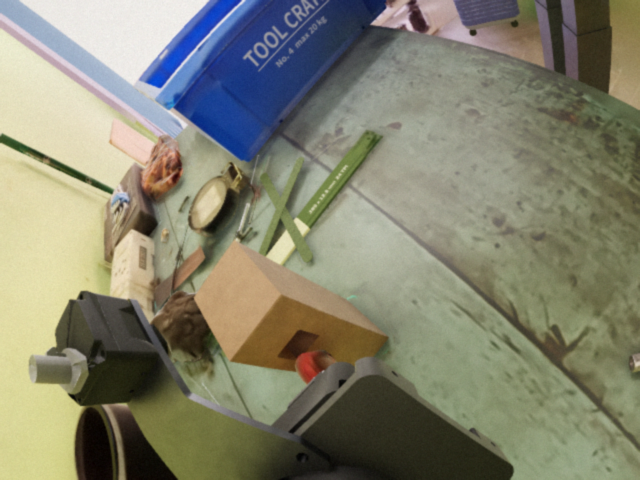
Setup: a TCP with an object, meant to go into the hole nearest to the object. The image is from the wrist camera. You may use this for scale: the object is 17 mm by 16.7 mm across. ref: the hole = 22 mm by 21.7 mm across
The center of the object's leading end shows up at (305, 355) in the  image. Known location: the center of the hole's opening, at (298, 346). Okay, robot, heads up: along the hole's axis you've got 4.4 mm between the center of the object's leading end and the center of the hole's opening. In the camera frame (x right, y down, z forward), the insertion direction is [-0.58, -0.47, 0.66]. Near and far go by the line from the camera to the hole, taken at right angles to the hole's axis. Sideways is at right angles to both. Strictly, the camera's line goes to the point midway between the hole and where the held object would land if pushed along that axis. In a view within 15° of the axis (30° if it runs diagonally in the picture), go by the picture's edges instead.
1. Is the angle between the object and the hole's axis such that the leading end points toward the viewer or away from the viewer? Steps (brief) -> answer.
If it were straight, the object would be seen about 61° from end-on
It's seen about 69° from end-on
Its back end leans 69 - 61 = 8° away from the viewer, so its leading end points toward the viewer
=> toward
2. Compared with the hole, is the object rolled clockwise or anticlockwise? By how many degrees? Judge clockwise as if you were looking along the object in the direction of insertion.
12° anticlockwise
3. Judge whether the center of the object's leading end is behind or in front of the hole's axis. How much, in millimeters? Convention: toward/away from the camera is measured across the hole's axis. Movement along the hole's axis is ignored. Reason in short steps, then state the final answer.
Leading end at (305, 355), hole at (298, 346)
Gap along the axis ≈ 4.4 mm
Pushed straight in, it lands at (301, 350)
Its miss has a component of 5.4 px away from the viewer
Scale that way ≈ 0.84 px/mm
Offset = 5.4 / 0.84 = 6.4 mm
=> 6.4 mm behind
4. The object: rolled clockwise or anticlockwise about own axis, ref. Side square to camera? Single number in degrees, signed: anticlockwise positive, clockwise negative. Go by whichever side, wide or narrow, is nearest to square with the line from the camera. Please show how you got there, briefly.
Across its leading end, its midline runs from (301, 360) to (309, 349)
Square to the camera, that would run from (299, 360) to (311, 350)
So it's rolled about 34° anticlockwise
=> +34
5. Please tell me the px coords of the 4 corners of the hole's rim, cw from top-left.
(298, 329), (319, 335), (298, 361), (276, 357)
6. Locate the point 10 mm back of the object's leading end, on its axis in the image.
(315, 367)
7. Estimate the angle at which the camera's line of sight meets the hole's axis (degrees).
59
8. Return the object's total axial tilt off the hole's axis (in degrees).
9
